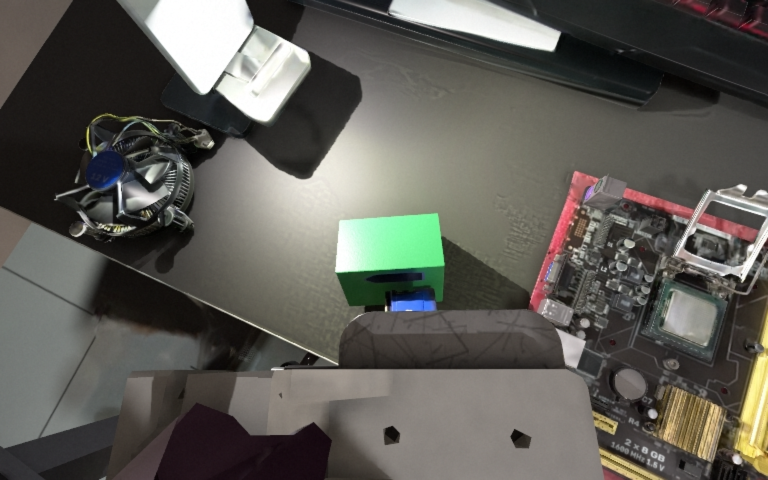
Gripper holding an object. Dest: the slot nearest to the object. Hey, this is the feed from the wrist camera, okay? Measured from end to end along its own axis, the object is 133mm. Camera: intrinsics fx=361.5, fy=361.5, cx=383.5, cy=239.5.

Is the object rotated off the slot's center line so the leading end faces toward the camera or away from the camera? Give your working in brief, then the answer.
If it were straight, the object would be seen about 61° from end-on
It's seen about 47° from end-on
Its back end leans 61 - 47 = 14° toward the camera, so its leading end points away from the camera
Answer: Away
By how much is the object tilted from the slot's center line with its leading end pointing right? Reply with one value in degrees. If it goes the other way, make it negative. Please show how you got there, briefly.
Leading end at (409, 290)
10 mm back along its center line: (410, 302)
If it were straight, that would be at (410, 304)
The difference has a component of 0.1 px left
At about 1.52 px/mm, that's 0.1 / 1.52 = 0.1 mm
Its back end leans asin(0.1 / 10) = 1° that way, so its leading end points right
Answer: 1
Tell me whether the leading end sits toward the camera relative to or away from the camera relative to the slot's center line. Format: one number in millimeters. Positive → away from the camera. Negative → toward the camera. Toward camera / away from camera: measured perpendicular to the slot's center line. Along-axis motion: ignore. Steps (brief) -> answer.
Leading end at (409, 290), slot at (393, 277)
Gap along the axis ≈ 3.1 mm
Pushed straight in, it lands at (409, 286)
Its miss has a component of 9.5 px away from the camera
Scale that way ≈ 0.75 px/mm
Offset = 9.5 / 0.75 = 12.7 mm
Answer: 12.7
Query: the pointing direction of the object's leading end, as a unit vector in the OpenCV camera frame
[0.01, -0.63, 0.78]
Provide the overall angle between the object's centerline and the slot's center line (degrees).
14 degrees
